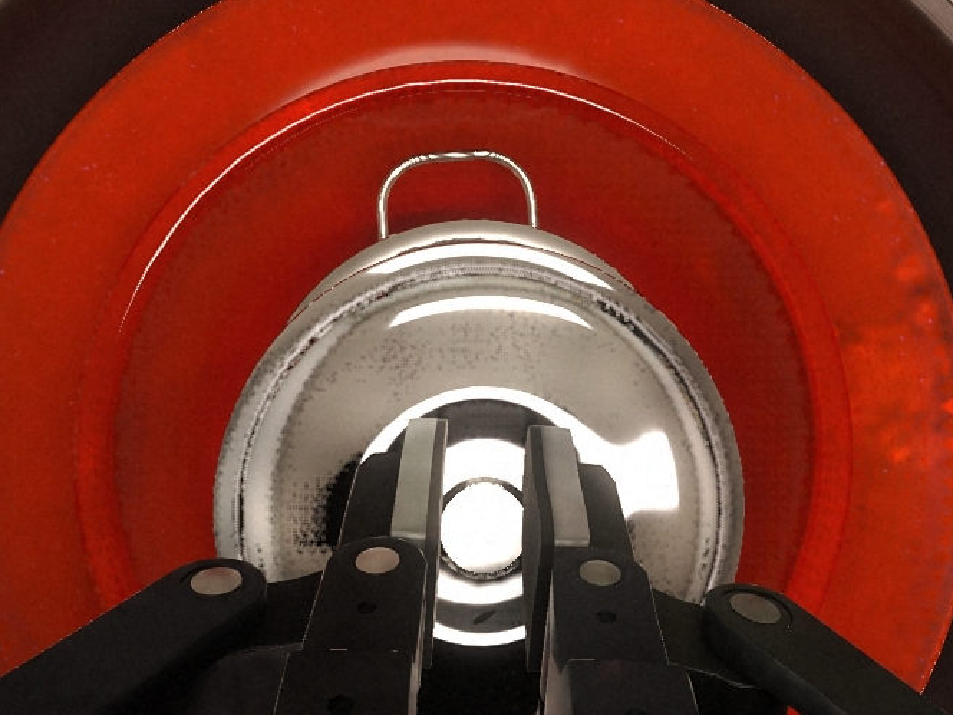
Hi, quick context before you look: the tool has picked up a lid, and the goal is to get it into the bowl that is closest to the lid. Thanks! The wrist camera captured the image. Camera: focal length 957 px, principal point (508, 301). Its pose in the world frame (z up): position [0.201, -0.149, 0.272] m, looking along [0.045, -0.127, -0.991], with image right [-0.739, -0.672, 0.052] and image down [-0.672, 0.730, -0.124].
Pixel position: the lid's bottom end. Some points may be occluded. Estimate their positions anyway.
(482, 506)
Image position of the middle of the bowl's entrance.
(472, 436)
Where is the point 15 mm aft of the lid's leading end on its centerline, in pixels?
(483, 524)
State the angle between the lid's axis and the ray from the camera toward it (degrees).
11.7 deg
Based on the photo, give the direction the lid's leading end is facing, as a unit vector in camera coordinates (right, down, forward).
[-0.05, 0.01, 1.00]
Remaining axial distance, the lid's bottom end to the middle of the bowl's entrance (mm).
Can't tell exactly when looking along the axis: roughly 17 to 38 mm. A look from the side would settle it.
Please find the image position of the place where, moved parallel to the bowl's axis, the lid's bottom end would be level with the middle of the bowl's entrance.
(479, 496)
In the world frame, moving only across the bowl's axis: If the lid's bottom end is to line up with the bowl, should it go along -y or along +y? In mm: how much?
-y, 8.2 mm
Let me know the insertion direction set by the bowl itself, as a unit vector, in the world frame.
[0.00, 0.00, -1.00]
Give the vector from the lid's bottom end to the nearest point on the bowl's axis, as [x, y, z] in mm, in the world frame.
[9.5, -8.2, 0.0]
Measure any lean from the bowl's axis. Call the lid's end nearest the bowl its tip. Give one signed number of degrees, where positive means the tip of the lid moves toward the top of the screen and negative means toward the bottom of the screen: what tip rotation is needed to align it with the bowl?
-6.6
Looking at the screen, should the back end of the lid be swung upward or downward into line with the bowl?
upward
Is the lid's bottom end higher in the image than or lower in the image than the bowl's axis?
Lower
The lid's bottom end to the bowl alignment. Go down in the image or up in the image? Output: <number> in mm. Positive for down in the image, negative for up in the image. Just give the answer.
-12.4
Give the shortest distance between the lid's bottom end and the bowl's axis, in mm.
12.5 mm
